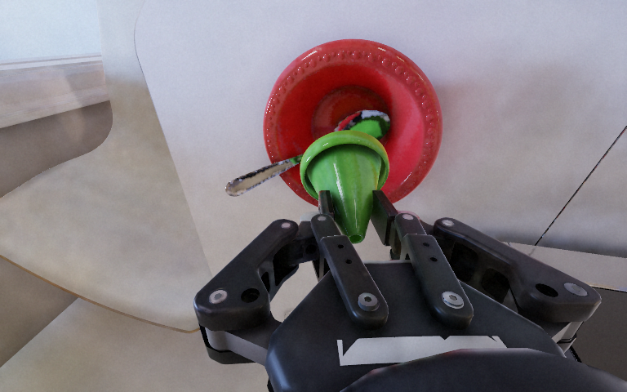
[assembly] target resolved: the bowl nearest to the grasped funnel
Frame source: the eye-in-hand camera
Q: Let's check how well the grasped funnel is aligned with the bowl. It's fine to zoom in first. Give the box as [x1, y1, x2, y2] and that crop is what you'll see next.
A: [200, 0, 560, 360]
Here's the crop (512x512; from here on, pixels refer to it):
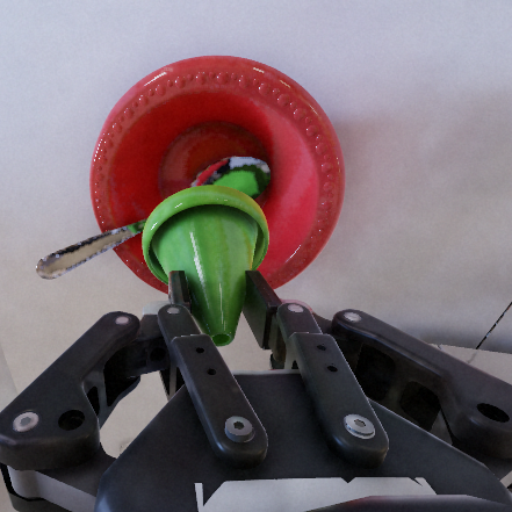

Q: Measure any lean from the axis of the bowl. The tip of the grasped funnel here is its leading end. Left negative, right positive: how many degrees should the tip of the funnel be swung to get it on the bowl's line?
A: 15°

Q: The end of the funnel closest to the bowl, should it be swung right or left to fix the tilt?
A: It should be swung right.

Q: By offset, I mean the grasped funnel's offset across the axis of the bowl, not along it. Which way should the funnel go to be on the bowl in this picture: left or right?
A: left

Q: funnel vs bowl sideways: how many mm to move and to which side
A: 3.1 mm, left

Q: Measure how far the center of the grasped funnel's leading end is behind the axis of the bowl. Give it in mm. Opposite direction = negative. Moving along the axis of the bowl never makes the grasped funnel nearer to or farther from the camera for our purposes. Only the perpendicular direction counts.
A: 10.3

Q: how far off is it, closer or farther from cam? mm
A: farther, 10.3 mm

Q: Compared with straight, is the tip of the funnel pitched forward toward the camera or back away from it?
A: The tip is pitched forward toward the camera.

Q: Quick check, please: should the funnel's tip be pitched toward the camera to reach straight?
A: No
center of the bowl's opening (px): [206, 208]
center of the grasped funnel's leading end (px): [203, 237]
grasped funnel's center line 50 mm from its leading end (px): [215, 305]
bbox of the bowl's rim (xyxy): [100, 78, 328, 297]
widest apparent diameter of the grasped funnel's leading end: 125 px
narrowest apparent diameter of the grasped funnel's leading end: 94 px
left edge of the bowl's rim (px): [98, 182]
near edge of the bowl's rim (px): [238, 80]
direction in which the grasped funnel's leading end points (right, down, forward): [-0.02, -0.72, 0.69]
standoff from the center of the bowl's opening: 17.6 mm
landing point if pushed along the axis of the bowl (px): [207, 224]
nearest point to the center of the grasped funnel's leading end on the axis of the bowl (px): [202, 220]
